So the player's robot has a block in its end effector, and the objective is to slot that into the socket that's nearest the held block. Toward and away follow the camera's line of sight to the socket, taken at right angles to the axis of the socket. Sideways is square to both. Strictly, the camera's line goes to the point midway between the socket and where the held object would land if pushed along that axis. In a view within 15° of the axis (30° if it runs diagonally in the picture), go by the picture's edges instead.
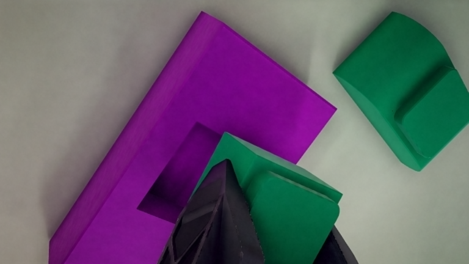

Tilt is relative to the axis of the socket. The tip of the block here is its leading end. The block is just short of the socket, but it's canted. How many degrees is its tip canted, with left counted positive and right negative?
+6°

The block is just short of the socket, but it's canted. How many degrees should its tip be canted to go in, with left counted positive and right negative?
-6°

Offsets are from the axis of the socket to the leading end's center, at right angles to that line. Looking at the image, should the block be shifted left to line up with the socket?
Yes

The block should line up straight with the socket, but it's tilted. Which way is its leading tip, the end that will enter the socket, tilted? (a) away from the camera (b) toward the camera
a

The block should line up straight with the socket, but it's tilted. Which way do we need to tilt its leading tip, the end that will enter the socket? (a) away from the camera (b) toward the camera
b

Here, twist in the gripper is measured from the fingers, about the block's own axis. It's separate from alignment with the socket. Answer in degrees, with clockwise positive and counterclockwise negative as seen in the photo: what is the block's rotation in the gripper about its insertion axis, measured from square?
-5°

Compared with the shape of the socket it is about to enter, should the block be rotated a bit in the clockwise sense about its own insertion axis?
Yes
